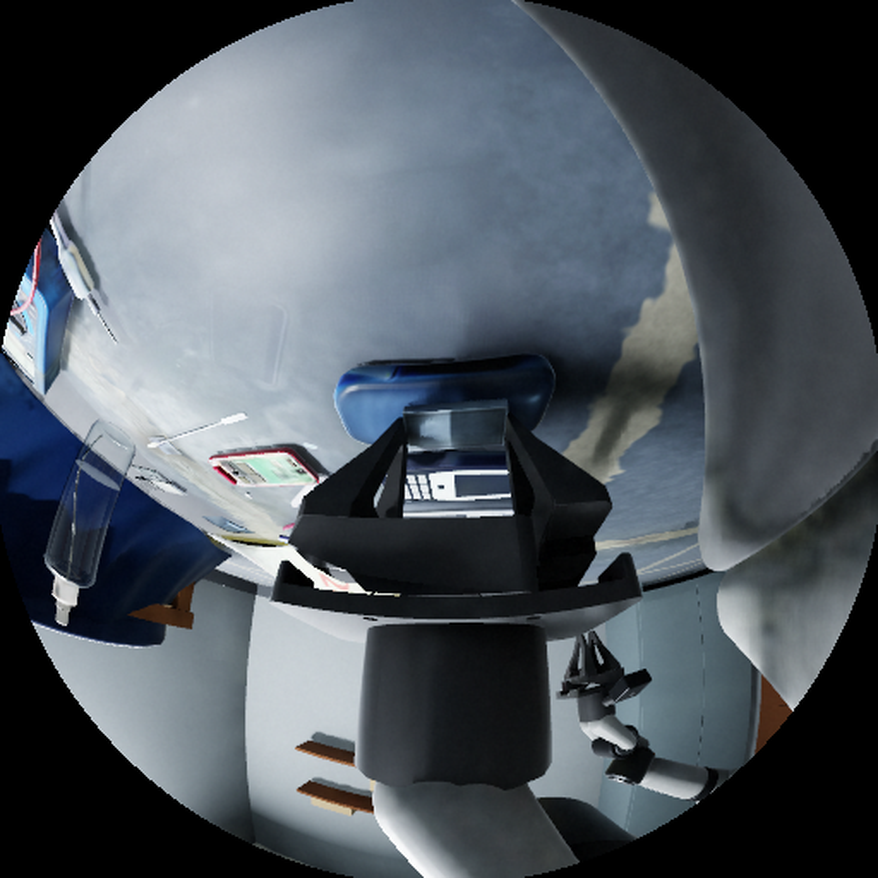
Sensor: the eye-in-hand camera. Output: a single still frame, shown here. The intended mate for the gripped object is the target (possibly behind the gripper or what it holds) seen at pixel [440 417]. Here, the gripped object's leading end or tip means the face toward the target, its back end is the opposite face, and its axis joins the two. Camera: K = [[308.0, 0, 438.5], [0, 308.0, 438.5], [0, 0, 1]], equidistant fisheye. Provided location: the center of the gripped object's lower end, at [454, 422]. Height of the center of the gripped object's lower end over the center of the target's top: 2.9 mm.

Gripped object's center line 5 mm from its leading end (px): [454, 430]
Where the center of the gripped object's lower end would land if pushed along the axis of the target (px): [454, 418]
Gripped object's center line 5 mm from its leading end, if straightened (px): [454, 430]
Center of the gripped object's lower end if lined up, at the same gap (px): [440, 422]

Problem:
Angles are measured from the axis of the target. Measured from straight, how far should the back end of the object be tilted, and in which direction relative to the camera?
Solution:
6°, away from the camera

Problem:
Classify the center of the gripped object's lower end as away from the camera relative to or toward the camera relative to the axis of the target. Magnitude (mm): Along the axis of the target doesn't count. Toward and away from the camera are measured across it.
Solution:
0 mm
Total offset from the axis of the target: 7 mm
